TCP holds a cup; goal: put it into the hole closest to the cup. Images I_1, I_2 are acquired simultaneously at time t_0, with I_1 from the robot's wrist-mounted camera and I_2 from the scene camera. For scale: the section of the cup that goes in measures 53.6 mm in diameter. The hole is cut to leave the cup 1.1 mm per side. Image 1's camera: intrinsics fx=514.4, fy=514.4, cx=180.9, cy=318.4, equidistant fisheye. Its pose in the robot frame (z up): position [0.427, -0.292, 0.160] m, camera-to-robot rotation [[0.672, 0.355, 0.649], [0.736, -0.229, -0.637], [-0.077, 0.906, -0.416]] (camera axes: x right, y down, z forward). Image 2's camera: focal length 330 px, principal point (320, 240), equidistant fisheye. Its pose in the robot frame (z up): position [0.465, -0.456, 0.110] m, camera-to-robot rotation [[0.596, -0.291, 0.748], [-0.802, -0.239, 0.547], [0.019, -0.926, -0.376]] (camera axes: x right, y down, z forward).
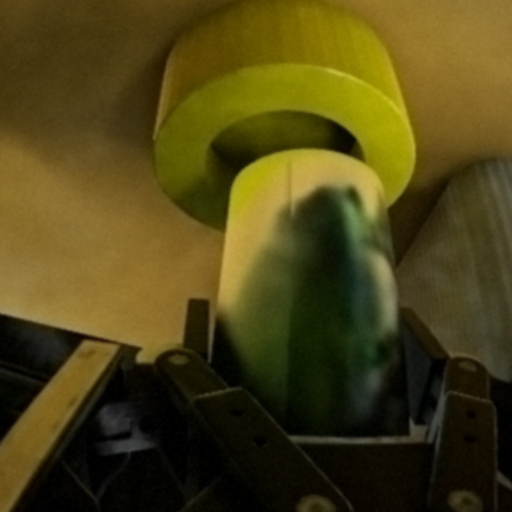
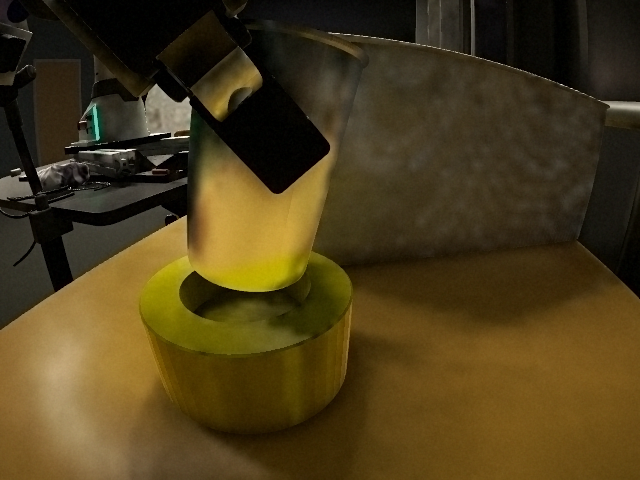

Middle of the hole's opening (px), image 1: (284, 170)
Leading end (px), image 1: (307, 185)
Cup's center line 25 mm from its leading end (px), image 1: (308, 252)
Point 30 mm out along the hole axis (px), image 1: (287, 243)
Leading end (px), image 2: (246, 265)
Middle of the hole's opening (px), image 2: (244, 283)
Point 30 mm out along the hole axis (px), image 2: (238, 215)
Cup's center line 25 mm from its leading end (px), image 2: (253, 210)
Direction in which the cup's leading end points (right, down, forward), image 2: [-0.19, 0.92, 0.33]
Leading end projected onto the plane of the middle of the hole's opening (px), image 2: (246, 274)
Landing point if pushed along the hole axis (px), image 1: (306, 174)

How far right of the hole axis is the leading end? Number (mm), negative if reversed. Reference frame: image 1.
7.3

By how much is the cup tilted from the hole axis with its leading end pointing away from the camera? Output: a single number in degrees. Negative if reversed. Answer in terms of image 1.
-10

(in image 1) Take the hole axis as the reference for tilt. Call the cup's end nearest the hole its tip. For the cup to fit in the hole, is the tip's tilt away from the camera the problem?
No

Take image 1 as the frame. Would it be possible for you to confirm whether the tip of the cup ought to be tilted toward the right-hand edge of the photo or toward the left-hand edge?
It ought to be tilted toward the left-hand edge.

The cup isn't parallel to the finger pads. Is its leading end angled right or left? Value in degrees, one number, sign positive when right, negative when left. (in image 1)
1

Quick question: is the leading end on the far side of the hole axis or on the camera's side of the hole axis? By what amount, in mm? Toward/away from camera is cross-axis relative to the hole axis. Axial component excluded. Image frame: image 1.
2.7 mm to the far side

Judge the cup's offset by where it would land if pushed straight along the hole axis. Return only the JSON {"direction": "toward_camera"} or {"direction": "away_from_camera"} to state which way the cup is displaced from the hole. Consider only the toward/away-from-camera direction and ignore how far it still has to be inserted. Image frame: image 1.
{"direction": "away_from_camera"}

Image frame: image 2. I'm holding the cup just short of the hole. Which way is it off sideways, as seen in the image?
Right.

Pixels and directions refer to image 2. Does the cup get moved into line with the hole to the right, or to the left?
left
